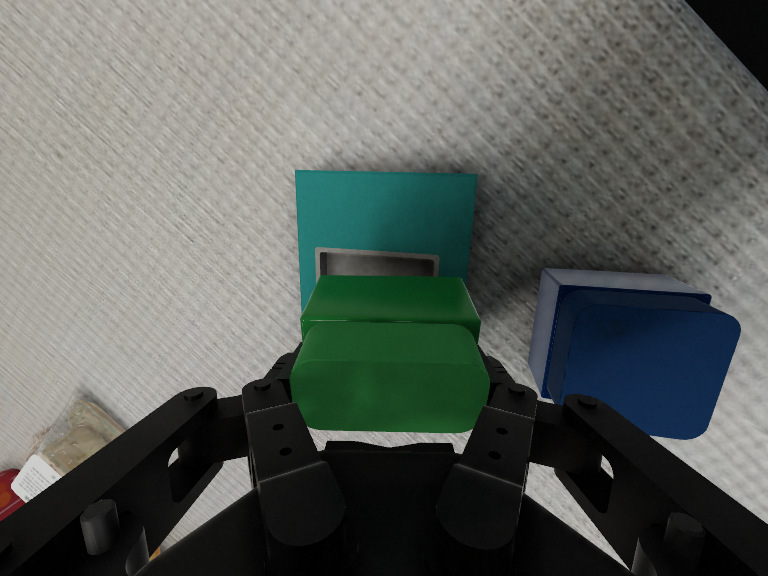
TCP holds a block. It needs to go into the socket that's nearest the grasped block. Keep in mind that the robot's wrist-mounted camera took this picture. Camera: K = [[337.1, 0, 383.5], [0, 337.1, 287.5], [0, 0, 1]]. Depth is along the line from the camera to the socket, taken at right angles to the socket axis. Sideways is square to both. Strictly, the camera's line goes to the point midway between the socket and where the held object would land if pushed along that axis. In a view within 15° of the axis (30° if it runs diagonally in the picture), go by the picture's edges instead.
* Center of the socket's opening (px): (374, 310)
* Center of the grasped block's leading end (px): (389, 336)
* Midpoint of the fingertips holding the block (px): (388, 364)
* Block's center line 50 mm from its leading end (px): (388, 416)
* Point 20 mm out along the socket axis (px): (365, 323)
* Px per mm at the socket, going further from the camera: 1.6
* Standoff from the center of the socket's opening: 31.5 mm
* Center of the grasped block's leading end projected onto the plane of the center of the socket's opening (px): (399, 313)
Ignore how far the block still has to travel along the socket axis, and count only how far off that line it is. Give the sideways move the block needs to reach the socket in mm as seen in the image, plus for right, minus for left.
-13.8 mm
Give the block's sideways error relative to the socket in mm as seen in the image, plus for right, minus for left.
+13.8 mm
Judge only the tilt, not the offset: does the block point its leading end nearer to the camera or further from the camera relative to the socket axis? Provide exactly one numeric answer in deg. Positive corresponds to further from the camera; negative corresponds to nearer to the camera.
-3
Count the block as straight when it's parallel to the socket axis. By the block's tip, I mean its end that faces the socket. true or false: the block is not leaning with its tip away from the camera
true
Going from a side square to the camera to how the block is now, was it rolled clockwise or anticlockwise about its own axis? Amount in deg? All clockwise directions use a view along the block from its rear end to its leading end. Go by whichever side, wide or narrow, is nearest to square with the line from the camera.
0°
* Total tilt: 13°
